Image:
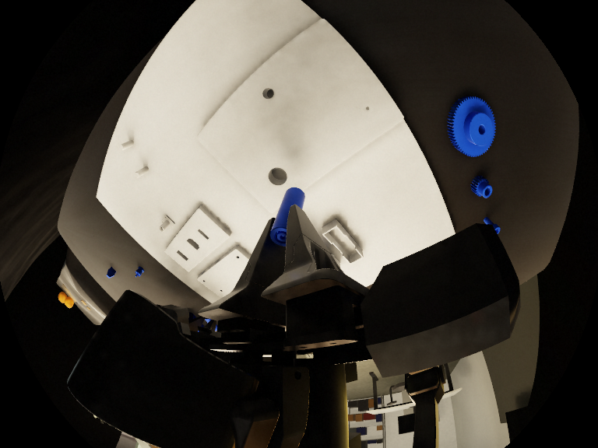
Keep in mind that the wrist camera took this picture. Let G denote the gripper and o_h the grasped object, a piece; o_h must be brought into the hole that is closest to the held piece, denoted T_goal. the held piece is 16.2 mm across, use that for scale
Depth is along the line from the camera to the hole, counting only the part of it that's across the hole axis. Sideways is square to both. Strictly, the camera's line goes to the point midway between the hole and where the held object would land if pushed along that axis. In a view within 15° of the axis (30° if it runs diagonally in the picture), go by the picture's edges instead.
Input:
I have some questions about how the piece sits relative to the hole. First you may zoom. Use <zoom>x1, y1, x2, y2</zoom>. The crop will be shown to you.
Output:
<zoom>230, 150, 340, 260</zoom>
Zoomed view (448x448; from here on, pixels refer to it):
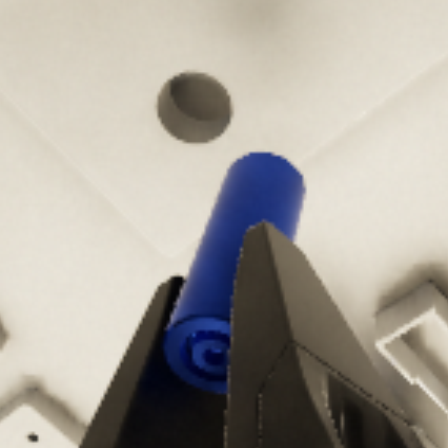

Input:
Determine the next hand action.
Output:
Tilt the piece's rear end 6° toward the viewer, pivoting on its leading end. Shift the piece 19.5 mm to the left. Then guide it straight in.
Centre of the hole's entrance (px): (193, 108)
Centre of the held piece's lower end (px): (264, 186)
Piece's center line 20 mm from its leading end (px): (246, 246)
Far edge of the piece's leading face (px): (251, 218)
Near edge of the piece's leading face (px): (279, 153)
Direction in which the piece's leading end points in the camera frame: [0.14, -0.63, 0.76]
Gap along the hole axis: 22.8 mm
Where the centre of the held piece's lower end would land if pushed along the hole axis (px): (276, 141)
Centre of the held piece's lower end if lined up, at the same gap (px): (172, 150)
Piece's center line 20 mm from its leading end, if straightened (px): (252, 236)
